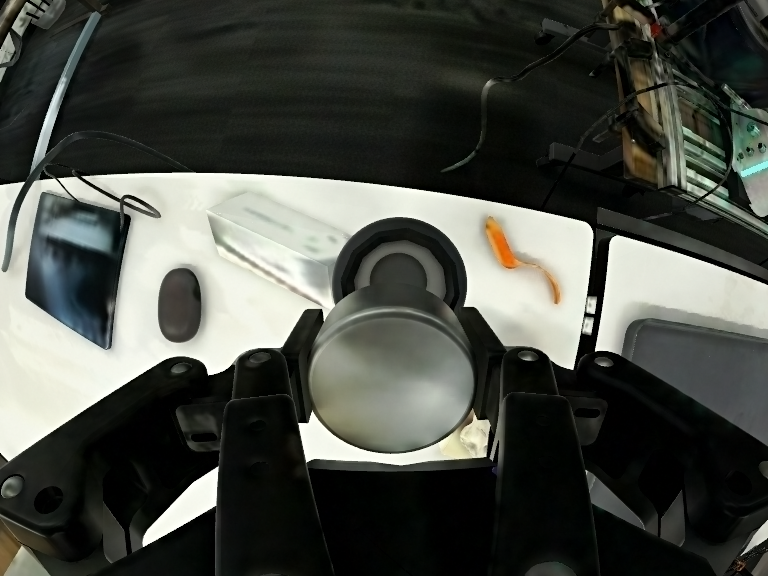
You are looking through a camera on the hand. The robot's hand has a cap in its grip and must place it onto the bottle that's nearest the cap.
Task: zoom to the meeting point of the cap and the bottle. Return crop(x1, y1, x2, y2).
crop(190, 130, 570, 510)
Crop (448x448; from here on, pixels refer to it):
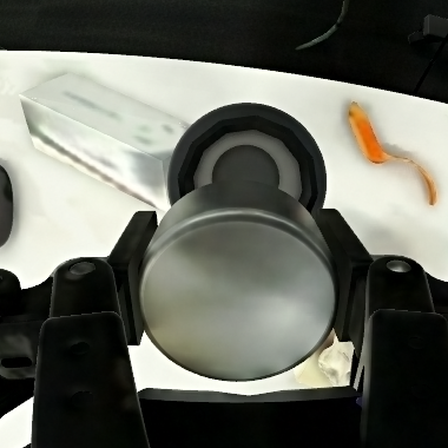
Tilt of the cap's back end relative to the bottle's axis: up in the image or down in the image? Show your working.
Leading end at (237, 263)
20 mm back along its center line: (237, 300)
If it were straight, that would be at (236, 282)
The difference has a component of 19.6 px down in the image
At about 3.97 px/mm, that's 19.6 / 3.97 = 4.9 mm
Its back end leans asin(4.9 / 20) = 14° that way, so its leading end points up in the image
So: down
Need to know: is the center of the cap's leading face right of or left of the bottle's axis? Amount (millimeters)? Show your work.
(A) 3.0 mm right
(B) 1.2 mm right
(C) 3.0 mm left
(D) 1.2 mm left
Leading end at (237, 263), bottle at (248, 185)
Gap along the axis ≈ 11.2 mm
Pushed straight on, it lands at (238, 256)
Its miss has a component of 9.6 px left
Scale that way ≈ 3.23 px/mm
Offset = 9.6 / 3.23 = 3.0 mm
So: C
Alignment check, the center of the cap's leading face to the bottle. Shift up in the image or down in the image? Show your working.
Leading end at (237, 263), bottle at (248, 185)
Gap along the axis ≈ 11.2 mm
Pushed straight on, it lands at (238, 256)
Its miss has a component of 70.5 px down in the image
Scale that way ≈ 3.21 px/mm
Offset = 70.5 / 3.21 = 22.0 mm
So: up
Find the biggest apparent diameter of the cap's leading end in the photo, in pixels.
173 px
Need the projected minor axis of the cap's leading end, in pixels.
154 px
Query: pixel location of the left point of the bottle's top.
(177, 185)
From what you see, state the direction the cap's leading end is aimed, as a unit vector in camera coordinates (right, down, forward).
[0.03, -0.27, 0.96]
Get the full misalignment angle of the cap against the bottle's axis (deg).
14°
